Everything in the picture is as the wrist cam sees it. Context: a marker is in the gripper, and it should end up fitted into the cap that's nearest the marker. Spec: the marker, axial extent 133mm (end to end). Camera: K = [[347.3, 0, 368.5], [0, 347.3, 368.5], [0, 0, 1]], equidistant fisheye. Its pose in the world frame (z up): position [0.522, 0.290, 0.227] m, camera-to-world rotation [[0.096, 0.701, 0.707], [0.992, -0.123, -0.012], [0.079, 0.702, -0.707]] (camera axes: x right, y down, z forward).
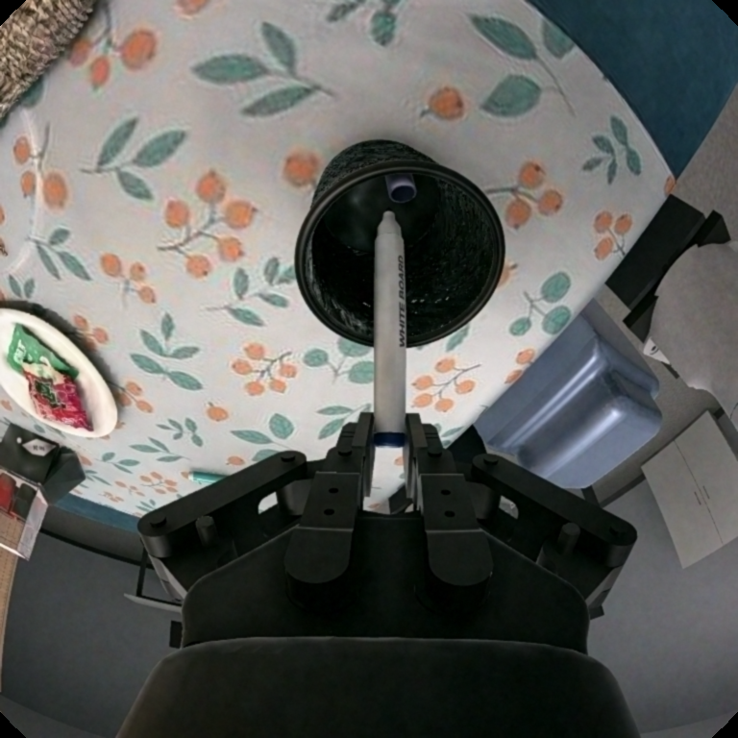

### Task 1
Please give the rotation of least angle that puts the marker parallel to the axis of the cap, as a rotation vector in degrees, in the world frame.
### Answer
[-7, 5, 4]
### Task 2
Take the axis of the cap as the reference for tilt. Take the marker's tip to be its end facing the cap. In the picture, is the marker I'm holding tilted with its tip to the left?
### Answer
No
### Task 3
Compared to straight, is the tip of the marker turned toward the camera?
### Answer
No
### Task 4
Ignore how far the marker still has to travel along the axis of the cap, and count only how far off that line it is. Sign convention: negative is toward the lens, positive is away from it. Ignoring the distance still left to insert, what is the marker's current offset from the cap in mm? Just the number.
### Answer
6
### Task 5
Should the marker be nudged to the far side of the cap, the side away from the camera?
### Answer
No
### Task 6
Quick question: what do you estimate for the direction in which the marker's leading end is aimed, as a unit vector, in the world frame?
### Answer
[-0.46, 0.13, -0.88]
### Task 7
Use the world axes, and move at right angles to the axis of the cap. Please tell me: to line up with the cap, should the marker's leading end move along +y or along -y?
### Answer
+y
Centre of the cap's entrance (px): (402, 193)
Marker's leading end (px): (388, 207)
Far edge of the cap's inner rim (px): (404, 201)
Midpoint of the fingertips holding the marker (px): (389, 438)
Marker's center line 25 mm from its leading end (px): (389, 240)
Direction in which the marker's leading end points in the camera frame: [0.02, -0.95, 0.30]
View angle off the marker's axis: 45.9°
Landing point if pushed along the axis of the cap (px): (387, 203)
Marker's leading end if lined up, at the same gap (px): (403, 197)
